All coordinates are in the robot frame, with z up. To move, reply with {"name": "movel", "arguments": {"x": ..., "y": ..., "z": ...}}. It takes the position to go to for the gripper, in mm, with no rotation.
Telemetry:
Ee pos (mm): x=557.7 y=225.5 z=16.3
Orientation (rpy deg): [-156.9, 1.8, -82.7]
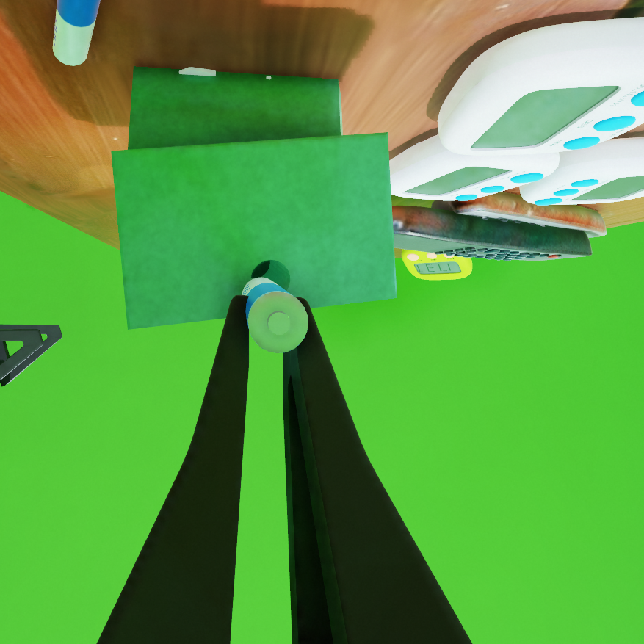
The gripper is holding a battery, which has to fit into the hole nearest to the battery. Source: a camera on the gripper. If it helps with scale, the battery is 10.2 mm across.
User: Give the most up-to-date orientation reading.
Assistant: [-156.9, 1.8, -82.7]

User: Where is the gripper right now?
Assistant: x=557.7 y=225.5 z=16.3
